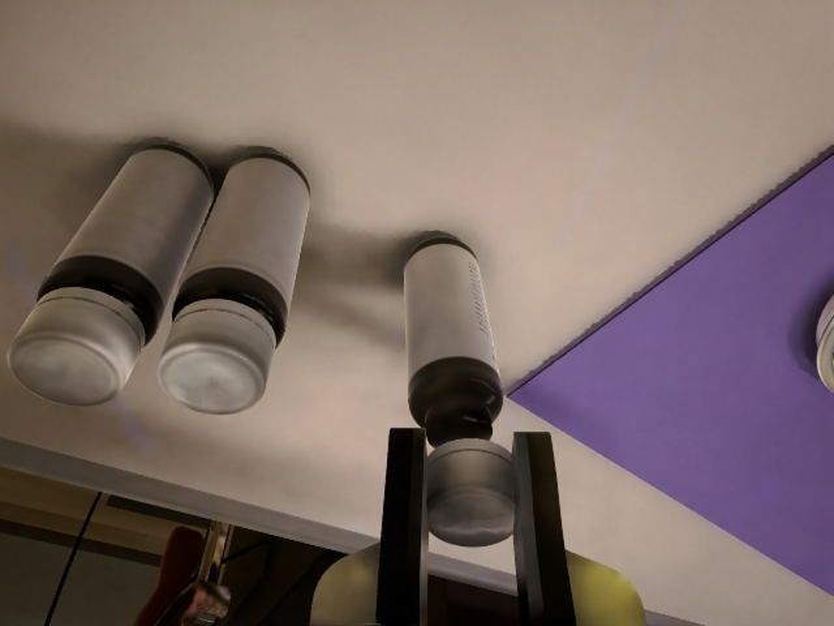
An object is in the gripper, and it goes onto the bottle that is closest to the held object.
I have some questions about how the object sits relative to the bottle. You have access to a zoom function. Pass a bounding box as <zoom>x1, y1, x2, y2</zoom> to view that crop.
<zoom>380, 370, 580, 570</zoom>
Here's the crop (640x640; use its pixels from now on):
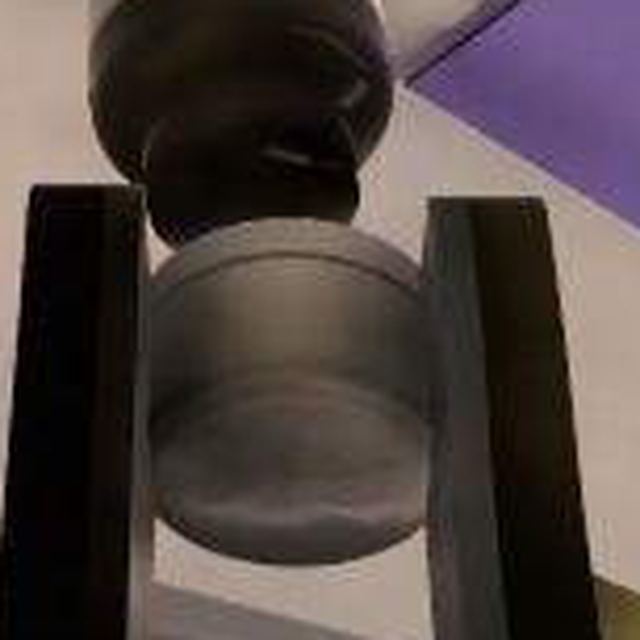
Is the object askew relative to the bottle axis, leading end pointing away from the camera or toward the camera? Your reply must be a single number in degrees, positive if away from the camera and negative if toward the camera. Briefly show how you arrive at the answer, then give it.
If it were straight, the object would be seen about 56° from end-on
It's seen about 50° from end-on
Its back end leans 56 - 50 = 6° toward the camera, so its leading end points away from the camera
So: 6
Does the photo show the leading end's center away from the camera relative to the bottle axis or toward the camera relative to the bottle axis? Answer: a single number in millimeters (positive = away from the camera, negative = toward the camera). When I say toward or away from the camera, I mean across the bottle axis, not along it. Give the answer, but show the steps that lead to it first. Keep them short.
Leading end at (288, 317), bottle at (253, 203)
Gap along the axis ≈ 9.8 mm
Pushed straight on, it lands at (275, 206)
Its miss has a component of 5.8 px away from the camera
Scale that way ≈ 8.32 px/mm
Offset = 5.8 / 8.32 = 0.7 mm
So: 0.7
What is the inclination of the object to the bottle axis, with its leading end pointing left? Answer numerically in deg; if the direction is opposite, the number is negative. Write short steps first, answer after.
Leading end at (288, 317)
10 mm back along its center line: (292, 436)
If it were straight, that would be at (304, 443)
The difference has a component of 11.6 px left
At about 14.93 px/mm, that's 11.6 / 14.93 = 0.8 mm
Its back end leans asin(0.8 / 10) = 5° that way, so its leading end points right
So: -5
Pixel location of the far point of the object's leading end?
(298, 411)
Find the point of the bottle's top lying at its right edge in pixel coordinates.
(361, 191)
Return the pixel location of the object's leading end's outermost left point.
(139, 323)
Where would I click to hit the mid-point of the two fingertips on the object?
(288, 271)
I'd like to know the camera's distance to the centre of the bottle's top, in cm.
14.8 cm
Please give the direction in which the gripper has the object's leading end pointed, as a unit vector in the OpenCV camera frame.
[0.05, -0.59, 0.81]
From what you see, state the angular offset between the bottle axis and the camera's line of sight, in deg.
52°
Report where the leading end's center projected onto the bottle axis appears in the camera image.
(266, 313)
